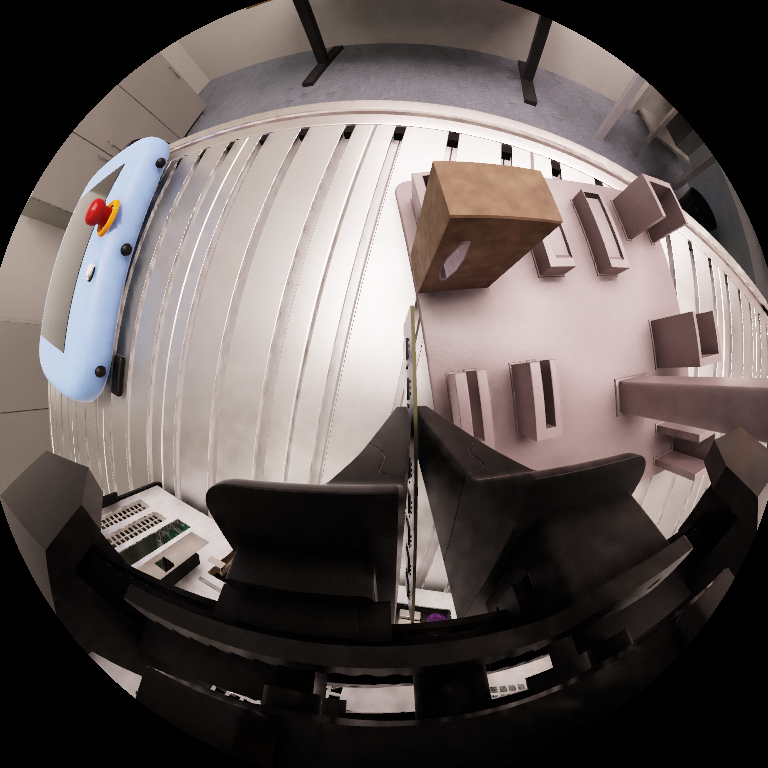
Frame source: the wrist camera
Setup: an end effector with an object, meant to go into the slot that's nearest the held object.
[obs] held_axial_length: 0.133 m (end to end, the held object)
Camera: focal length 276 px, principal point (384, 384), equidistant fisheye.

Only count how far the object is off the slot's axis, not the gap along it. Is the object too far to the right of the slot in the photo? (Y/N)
N
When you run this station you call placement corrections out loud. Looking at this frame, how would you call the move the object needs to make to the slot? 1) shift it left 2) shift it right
2
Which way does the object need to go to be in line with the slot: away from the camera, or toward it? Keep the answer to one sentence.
It needs to go toward the camera.
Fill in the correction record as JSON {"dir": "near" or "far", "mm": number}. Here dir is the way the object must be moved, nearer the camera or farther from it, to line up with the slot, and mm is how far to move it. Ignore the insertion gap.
{"dir": "near", "mm": 3}
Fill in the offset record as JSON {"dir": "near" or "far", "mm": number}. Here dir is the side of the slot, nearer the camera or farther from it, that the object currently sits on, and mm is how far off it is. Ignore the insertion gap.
{"dir": "far", "mm": 3}
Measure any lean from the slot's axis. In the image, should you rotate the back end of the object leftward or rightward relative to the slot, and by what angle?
Rightward, 6°
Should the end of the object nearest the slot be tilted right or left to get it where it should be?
left
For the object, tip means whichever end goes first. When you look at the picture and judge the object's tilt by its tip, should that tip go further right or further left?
The tip should go further left.
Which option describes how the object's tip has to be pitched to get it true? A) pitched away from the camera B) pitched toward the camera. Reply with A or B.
B
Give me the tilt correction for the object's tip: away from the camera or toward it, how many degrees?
Toward the camera, 4°
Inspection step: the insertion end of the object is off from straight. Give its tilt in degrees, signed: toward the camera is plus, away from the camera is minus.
-4°
